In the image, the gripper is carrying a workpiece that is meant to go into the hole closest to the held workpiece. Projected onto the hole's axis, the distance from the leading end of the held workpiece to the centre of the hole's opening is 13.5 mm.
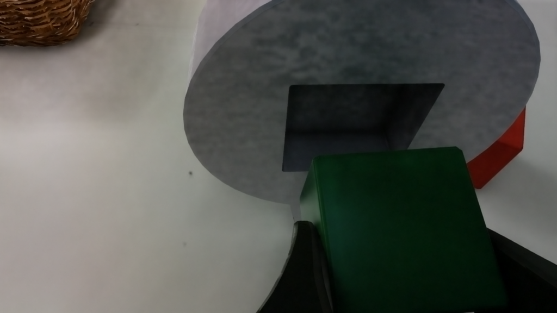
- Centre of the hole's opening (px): [351, 134]
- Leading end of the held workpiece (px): [367, 174]
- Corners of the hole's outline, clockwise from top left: [289, 84], [446, 83], [395, 168], [281, 172]
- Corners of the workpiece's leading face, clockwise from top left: [312, 154], [462, 144], [404, 189], [298, 197]
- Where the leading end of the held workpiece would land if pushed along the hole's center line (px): [360, 147]
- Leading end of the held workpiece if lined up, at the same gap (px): [358, 162]
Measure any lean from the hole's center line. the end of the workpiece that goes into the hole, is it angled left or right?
right
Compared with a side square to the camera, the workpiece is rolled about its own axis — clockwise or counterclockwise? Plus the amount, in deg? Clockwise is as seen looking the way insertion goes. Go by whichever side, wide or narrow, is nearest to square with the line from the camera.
19° clockwise
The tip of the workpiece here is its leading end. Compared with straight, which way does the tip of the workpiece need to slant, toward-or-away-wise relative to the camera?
Away from the camera
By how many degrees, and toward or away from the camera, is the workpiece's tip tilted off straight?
12 degrees, toward the camera.
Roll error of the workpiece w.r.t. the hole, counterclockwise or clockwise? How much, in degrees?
1° counterclockwise
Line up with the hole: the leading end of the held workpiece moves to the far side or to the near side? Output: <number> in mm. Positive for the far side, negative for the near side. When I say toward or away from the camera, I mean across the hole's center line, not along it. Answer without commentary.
-10.2
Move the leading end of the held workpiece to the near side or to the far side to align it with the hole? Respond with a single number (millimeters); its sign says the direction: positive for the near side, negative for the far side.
10.2
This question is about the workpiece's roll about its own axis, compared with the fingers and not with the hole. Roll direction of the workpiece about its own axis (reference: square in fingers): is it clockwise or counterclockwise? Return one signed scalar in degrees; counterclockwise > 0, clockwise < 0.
1
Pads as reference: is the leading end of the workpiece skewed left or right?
Left
